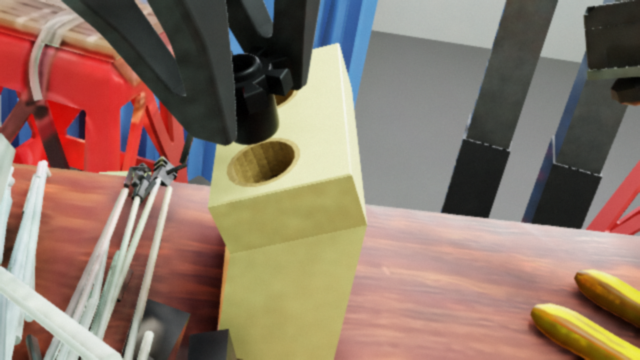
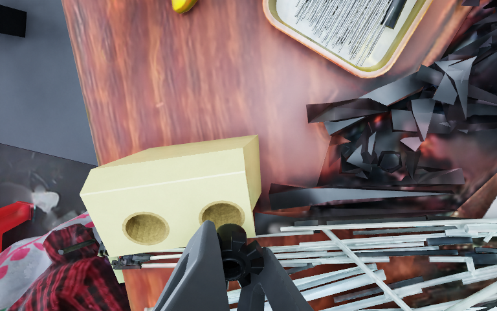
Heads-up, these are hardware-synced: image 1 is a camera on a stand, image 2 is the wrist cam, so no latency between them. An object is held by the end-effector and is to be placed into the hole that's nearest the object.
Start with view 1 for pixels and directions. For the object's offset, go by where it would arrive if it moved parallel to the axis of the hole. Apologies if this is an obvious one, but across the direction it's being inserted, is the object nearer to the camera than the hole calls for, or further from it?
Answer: nearer
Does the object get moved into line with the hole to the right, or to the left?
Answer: left
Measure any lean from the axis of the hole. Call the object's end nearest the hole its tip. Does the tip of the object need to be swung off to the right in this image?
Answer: Yes.
